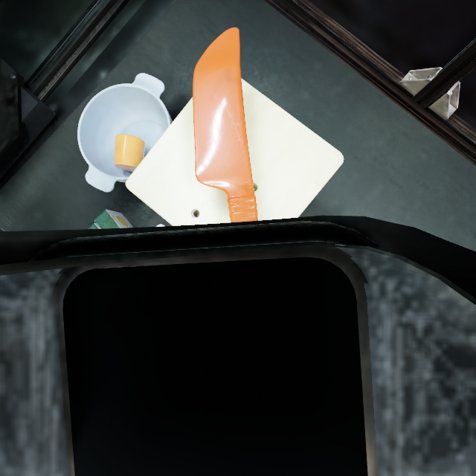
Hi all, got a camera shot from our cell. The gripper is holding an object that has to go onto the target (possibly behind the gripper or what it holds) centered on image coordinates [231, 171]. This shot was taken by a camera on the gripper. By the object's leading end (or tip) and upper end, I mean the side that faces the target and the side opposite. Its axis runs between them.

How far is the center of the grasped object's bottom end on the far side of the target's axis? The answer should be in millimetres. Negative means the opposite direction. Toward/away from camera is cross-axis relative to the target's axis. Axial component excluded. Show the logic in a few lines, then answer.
Leading end at [239, 168], target at [231, 171]
Gap along the axis ≈ 36.2 mm
Pushed straight on, it lands at [241, 181]
Its miss has a component of 12.3 px closer to the camera
Scale that way ≈ 1.06 px/mm
Offset = 12.3 / 1.06 = 11.6 mm
=> -11.6

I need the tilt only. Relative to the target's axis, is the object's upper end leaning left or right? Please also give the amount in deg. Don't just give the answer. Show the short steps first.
Leading end at [239, 168]
10 mm back along its center line: [238, 164]
If it were straight, that would be at [238, 163]
The difference has a component of 0.0 px right
At about 1.39 px/mm, that's 0.0 / 1.39 = 0.0 mm
Its upper end leans asin(0.0 / 10) = 0° that way
=> 0 deg

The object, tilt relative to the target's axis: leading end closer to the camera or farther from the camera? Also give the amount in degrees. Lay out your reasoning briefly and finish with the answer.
Leading end at [239, 168]
10 mm back along its center line: [238, 164]
If it were straight, that would be at [238, 163]
The difference has a component of 0.9 px closer to the camera
At about 1.37 px/mm, that's 0.9 / 1.37 = 0.7 mm
Its upper end leans asin(0.7 / 10) = 4° that way, so its leading end points farther from the camera
=> Farther, 4 deg
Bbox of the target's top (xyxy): [121, 60, 348, 285]
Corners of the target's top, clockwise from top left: [219, 60], [348, 156], [244, 285], [121, 184]
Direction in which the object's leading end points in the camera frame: [0.05, -0.04, 1.00]
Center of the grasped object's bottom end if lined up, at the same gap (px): [227, 155]
